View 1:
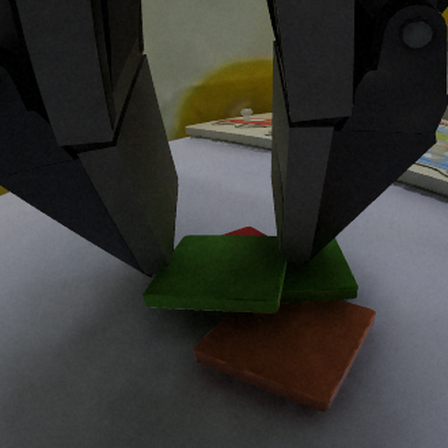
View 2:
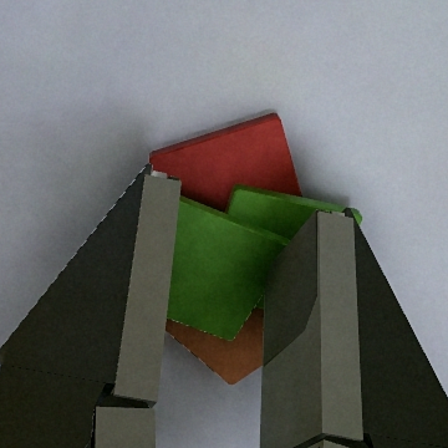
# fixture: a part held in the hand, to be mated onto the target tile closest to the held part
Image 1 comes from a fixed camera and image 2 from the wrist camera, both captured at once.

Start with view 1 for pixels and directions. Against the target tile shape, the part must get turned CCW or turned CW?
CCW

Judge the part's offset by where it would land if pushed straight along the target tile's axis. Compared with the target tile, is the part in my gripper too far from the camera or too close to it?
It's too close to the camera.

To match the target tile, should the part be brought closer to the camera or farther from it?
Farther

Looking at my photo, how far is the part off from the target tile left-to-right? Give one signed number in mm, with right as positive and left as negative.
-14.2 mm

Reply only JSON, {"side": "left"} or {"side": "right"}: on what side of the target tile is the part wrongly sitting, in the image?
{"side": "left"}

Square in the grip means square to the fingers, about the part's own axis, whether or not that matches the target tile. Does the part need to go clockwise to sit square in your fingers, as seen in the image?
No
